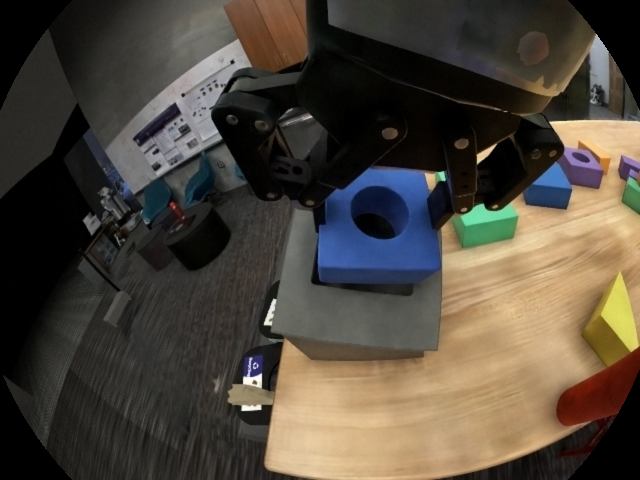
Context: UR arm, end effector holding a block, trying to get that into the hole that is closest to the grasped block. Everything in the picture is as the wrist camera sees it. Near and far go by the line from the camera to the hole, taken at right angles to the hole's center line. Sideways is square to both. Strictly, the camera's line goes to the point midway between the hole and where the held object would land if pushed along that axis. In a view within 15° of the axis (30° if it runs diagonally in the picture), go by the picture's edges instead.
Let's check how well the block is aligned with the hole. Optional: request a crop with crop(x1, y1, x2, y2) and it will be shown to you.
crop(240, 140, 440, 340)
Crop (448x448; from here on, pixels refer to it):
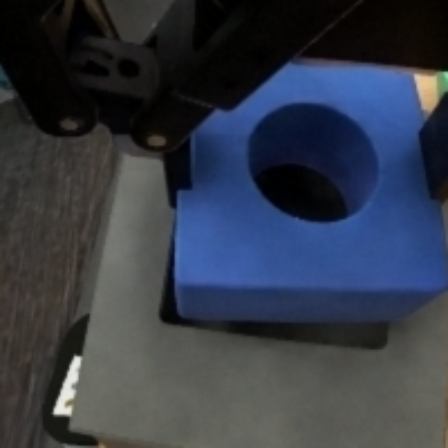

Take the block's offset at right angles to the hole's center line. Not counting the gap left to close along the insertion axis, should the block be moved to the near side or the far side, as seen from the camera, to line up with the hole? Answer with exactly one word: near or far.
near

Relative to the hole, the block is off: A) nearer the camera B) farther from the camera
B

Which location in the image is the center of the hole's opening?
[286, 228]

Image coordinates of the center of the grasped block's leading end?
[292, 214]

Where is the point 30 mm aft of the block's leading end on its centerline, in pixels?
[308, 172]

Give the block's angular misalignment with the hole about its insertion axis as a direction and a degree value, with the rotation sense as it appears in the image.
anticlockwise 6.4 deg

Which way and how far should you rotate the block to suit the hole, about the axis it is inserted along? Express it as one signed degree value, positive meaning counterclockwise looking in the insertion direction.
-6.4°

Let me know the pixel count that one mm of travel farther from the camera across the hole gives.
2.7

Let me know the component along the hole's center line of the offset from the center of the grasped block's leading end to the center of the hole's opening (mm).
2.0 mm
